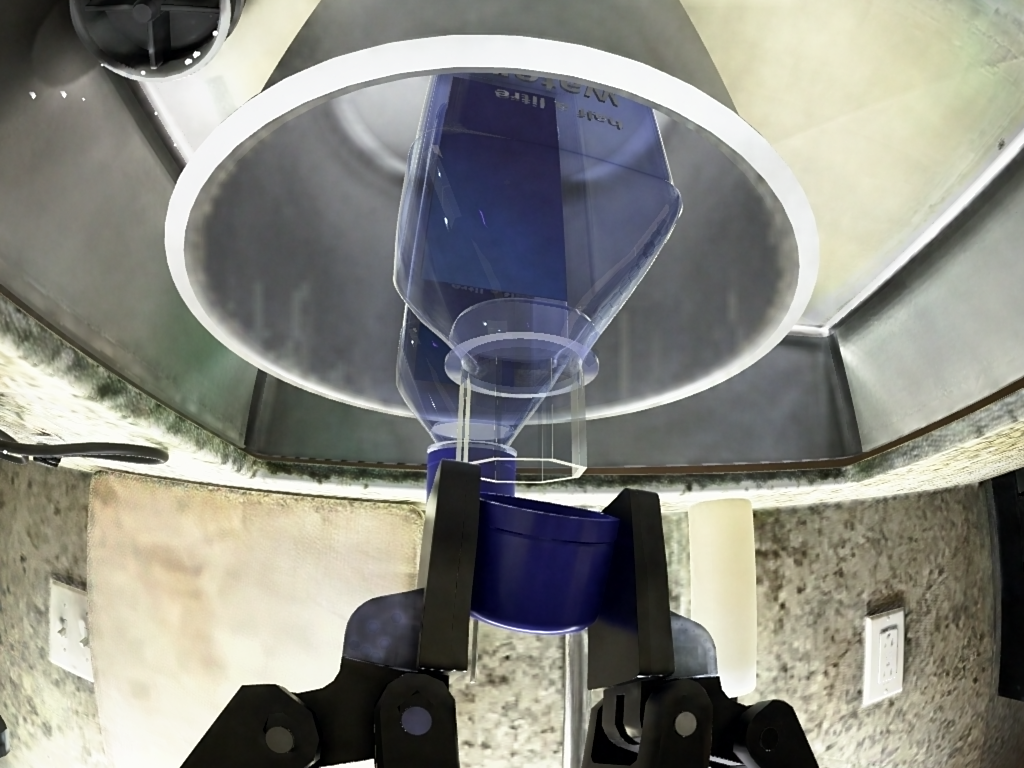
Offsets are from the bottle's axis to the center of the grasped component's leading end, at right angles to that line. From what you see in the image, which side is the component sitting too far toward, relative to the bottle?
The right
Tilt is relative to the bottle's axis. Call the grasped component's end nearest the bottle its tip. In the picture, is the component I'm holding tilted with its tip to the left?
No
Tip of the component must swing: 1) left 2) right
1
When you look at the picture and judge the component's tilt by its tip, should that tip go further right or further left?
The tip should go further left.
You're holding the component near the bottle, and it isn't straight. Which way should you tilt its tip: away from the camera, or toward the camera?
away
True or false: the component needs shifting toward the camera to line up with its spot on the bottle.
True
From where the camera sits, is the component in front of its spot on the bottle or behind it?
behind
